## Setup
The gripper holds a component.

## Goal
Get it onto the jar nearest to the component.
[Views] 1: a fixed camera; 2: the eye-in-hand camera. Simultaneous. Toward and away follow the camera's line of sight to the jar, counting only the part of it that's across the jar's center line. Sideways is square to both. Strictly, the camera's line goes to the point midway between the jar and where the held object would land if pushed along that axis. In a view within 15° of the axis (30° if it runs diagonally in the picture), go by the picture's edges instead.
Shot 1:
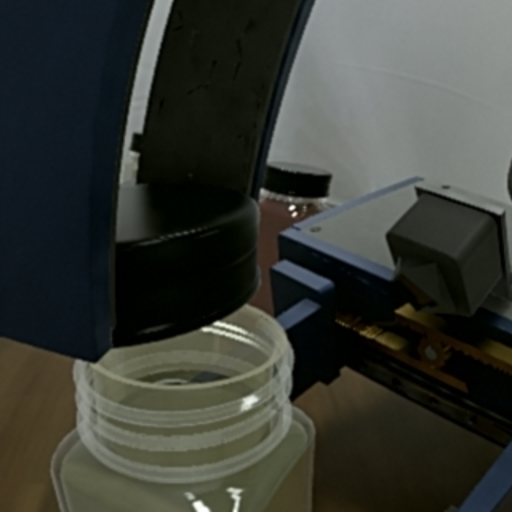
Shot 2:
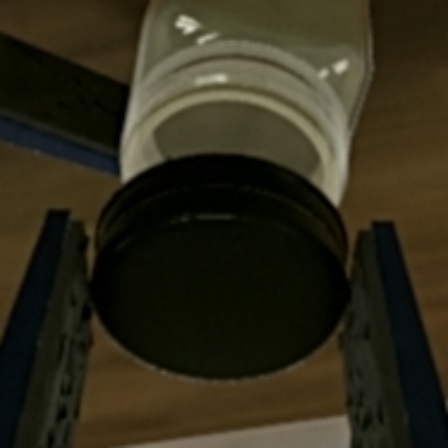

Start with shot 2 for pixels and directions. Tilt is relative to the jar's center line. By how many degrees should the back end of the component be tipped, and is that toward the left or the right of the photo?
4°, toward the left.
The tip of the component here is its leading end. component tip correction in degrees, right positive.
4
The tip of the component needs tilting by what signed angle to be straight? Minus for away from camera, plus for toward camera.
-5°
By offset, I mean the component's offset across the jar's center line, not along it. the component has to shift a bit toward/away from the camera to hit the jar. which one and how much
toward, 9.0 mm
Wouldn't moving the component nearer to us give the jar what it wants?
Yes
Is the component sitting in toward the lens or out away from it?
out
